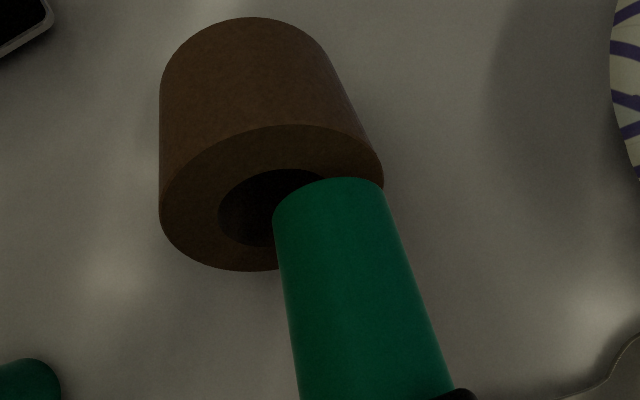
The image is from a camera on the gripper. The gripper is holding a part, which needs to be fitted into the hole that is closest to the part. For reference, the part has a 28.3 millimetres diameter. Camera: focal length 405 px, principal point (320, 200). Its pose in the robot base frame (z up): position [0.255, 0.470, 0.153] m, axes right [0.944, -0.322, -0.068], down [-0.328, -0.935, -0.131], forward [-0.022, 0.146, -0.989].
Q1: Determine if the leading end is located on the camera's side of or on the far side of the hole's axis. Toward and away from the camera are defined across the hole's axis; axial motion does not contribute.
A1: Far side
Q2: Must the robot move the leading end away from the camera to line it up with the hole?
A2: No
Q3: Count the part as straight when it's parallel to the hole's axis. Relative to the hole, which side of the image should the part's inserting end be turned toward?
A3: Left
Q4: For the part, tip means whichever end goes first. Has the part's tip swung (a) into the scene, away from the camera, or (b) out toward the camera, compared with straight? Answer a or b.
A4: b
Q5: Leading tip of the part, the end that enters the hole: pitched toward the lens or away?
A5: Toward the lens
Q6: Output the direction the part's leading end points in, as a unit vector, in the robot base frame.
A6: [0.06, 0.90, -0.44]
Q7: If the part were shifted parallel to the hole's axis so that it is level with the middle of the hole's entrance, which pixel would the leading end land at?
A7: (326, 203)
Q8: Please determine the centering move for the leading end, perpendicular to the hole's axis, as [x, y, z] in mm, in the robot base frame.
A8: [-11.6, 1.5, 2.6]
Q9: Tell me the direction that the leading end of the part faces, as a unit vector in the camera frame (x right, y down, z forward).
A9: [-0.20, -0.80, 0.56]
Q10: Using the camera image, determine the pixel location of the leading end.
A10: (329, 212)
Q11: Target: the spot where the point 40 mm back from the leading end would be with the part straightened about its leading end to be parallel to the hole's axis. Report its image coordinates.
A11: (385, 379)
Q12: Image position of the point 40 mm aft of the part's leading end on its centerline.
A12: (374, 386)
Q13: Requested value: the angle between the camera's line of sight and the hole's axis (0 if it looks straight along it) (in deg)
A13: 52°
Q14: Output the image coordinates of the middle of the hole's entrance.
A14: (278, 211)
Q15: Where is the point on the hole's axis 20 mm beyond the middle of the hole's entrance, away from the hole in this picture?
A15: (295, 283)
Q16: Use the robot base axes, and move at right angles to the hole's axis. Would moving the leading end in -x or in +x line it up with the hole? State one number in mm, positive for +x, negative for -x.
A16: -12
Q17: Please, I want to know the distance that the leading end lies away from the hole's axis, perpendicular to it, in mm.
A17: 12 mm
